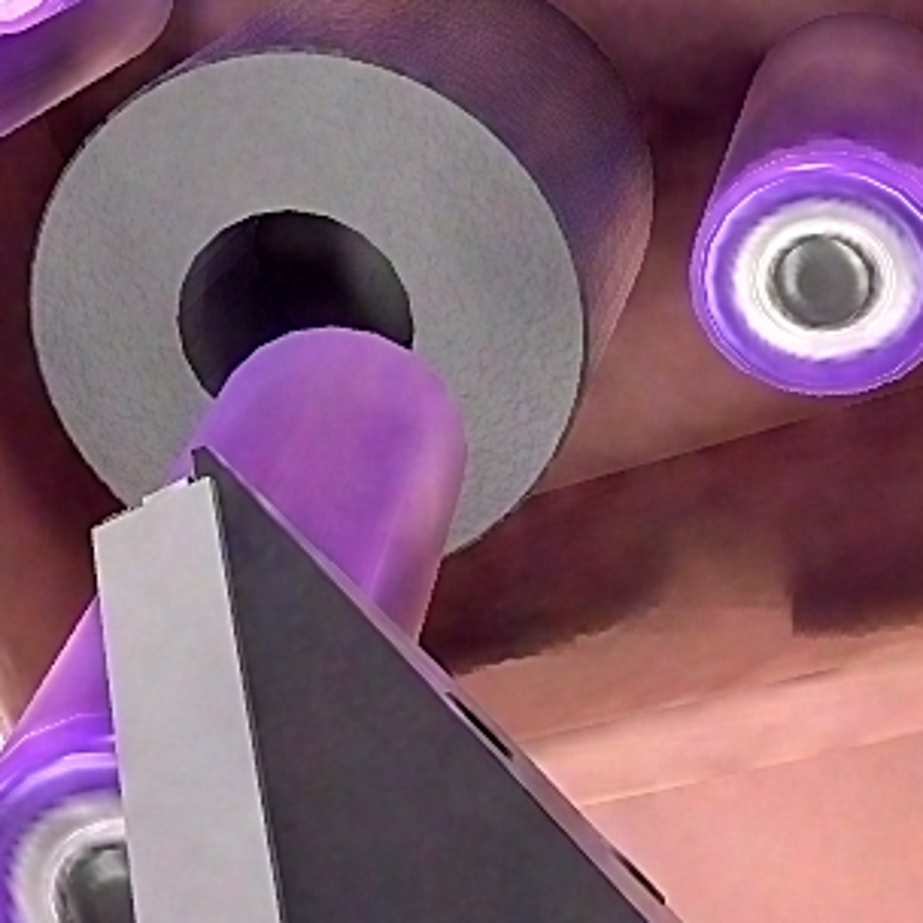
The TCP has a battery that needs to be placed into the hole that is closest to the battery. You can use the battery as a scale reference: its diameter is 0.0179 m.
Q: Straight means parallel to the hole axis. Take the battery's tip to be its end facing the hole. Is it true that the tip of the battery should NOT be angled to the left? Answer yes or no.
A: yes

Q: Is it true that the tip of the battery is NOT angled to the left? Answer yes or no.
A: no

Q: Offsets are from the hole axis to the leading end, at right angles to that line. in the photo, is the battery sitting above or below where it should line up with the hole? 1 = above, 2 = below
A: 1

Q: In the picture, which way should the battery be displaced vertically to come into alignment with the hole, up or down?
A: Down

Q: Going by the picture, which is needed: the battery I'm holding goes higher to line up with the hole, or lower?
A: lower

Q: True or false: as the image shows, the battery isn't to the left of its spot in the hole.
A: True

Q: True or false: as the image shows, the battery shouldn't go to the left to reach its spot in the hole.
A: False

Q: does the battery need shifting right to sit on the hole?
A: no
